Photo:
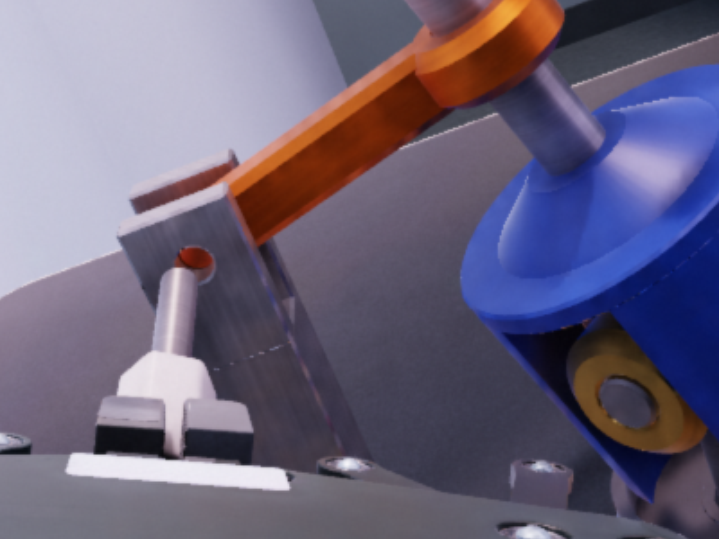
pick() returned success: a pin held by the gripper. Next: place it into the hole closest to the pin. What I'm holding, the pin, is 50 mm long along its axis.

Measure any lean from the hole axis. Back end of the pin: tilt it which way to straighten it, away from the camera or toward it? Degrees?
Toward the camera, 7°
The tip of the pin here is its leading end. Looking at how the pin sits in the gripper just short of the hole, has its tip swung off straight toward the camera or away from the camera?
Its tip has swung 7° toward the camera.
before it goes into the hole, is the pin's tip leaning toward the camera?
yes
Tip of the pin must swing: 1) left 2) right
2
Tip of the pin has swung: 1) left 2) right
1
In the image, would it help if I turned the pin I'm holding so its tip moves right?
Yes
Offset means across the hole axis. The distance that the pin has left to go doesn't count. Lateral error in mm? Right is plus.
-1.9 mm
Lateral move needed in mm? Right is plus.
1.9 mm
